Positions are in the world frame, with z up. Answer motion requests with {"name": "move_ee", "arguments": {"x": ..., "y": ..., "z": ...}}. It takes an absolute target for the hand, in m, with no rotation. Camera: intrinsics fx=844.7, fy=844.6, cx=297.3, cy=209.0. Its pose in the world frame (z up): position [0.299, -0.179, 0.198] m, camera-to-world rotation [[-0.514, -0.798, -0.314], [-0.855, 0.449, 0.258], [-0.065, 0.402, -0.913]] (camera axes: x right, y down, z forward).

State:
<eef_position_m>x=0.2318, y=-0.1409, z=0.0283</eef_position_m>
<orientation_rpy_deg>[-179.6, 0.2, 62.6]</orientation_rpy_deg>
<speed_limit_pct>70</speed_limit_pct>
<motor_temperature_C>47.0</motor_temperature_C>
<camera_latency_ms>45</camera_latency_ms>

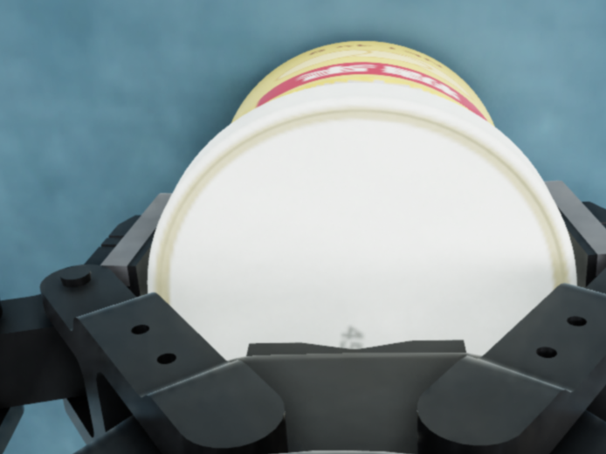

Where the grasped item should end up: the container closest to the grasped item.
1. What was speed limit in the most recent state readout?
70%
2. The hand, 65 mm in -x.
{"name": "move_ee", "arguments": {"x": 0.1668, "y": -0.1409, "z": 0.0283}}
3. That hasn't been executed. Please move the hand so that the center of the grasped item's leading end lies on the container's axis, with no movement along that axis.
{"name": "move_ee", "arguments": {"x": 0.2288, "y": -0.1398, "z": 0.0283}}
